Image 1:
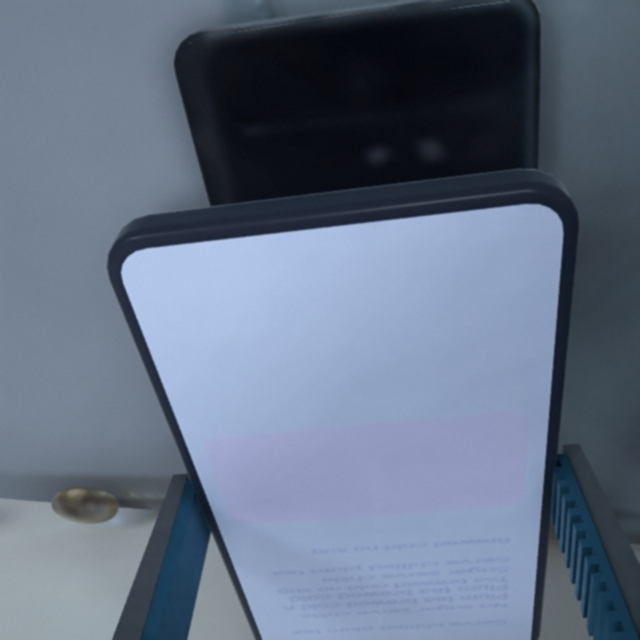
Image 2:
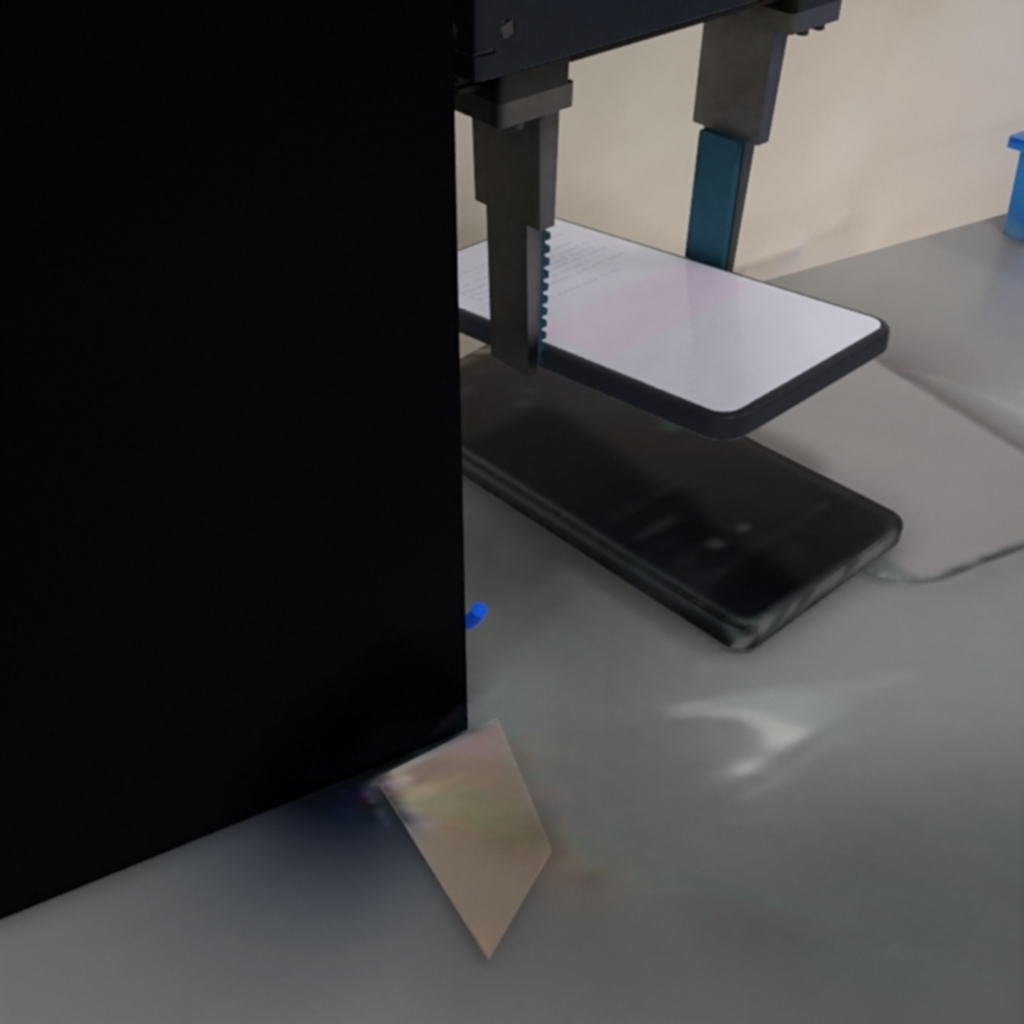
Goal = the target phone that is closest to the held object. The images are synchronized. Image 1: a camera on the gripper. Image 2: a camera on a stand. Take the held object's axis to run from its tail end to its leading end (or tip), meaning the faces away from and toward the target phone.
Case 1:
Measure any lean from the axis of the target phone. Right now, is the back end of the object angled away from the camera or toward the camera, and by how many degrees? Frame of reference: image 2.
Away from the camera, 3 degrees
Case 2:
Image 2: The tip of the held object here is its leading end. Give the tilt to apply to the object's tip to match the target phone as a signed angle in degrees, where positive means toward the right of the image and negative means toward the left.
-4°
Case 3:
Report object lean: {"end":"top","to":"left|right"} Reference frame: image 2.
{"end":"top","to":"left"}
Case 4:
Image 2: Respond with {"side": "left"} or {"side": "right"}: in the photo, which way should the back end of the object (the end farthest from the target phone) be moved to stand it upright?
{"side": "right"}
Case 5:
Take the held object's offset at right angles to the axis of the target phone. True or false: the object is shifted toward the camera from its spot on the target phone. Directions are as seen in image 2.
False
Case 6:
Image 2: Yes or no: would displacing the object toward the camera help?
Yes
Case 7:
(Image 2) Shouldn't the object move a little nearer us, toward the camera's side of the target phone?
Yes
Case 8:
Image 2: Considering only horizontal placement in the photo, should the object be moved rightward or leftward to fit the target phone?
It should be moved rightward.
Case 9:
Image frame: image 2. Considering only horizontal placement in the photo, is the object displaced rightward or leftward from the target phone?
It's displaced leftward.
